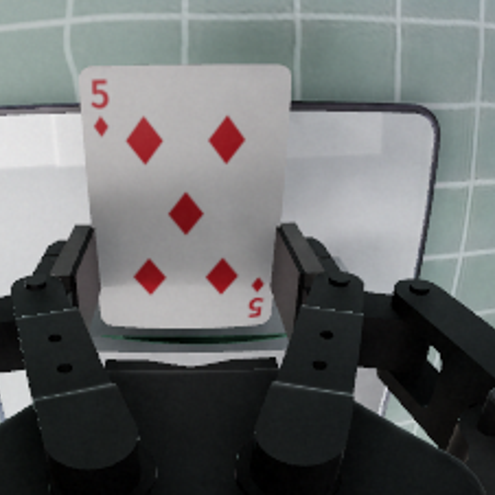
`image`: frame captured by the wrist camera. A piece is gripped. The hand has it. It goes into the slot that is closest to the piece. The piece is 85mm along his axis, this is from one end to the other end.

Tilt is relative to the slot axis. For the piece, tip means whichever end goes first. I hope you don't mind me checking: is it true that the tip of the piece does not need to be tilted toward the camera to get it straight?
No

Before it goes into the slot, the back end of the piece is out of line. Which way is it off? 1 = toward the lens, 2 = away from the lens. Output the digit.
1

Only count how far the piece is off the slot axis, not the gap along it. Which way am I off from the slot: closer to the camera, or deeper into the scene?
Closer to the camera.

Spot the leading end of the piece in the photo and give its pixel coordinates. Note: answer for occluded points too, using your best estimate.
(186, 326)

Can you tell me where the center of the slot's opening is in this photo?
(205, 340)

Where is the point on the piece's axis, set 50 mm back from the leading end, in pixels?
(186, 189)

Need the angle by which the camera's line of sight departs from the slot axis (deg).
56 degrees

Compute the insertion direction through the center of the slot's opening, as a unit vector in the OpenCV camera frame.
[0.01, 0.96, 0.28]

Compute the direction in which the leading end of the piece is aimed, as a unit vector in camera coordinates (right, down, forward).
[0.01, 0.91, 0.40]

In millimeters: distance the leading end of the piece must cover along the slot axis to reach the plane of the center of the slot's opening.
6.9 mm

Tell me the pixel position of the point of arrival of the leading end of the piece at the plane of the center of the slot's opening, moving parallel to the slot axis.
(186, 343)
